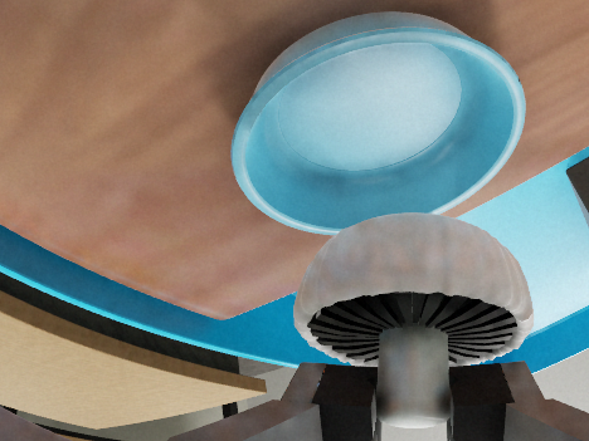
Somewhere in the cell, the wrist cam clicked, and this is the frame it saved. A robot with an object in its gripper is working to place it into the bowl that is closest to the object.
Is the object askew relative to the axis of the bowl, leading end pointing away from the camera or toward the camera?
Away
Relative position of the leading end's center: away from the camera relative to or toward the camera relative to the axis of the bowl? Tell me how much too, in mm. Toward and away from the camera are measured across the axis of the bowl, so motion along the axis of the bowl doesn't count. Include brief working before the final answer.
Leading end at x=414, y=257, bowl at x=386, y=157
Gap along the axis ≈ 26.2 mm
Pushed straight in, it lands at x=386, y=163
Its miss has a component of 6.6 px away from the camera
Scale that way ≈ 2.51 px/mm
Offset = 6.6 / 2.51 = 2.6 mm
=> Away, 2.6 mm
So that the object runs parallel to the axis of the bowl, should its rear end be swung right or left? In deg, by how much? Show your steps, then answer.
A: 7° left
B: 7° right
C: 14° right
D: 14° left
Leading end at x=414, y=257
30 mm back along its center line: x=413, y=394
If it were straight, that would be at x=456, y=391
The difference has a component of 41.6 px left
At about 5.53 px/mm, that's 41.6 / 5.53 = 7.5 mm
Its rear end leans asin(7.5 / 30) = 14° that way, so its leading end points right
=> C
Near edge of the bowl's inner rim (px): x=356, y=50
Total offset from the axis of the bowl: 2.6 mm
